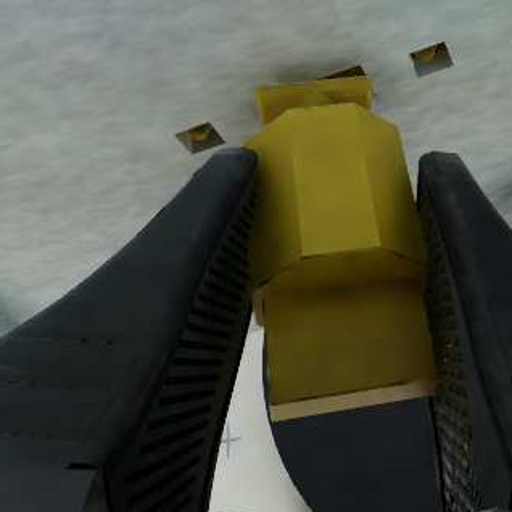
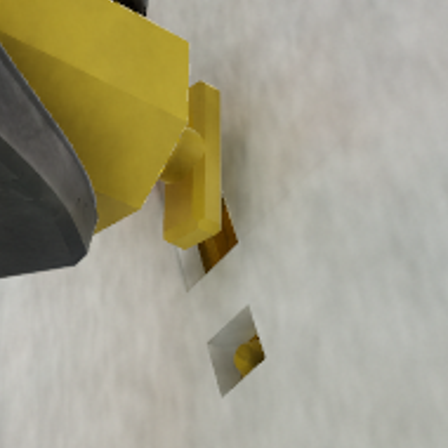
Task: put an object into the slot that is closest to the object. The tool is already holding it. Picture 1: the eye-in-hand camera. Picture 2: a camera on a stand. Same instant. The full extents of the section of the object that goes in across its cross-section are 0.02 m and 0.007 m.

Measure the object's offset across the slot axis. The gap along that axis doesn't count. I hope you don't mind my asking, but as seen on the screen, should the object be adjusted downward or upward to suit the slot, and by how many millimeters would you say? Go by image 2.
Downward, 4.1 mm
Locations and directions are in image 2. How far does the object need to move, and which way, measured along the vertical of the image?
4.1 mm toward the bottom
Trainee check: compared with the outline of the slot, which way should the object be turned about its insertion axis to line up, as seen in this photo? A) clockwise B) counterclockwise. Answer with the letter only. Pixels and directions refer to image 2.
B
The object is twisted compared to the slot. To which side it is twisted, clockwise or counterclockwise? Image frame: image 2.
Clockwise
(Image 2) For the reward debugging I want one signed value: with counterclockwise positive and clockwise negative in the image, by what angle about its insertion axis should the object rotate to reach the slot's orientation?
20.3°
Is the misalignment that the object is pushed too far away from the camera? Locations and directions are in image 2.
No
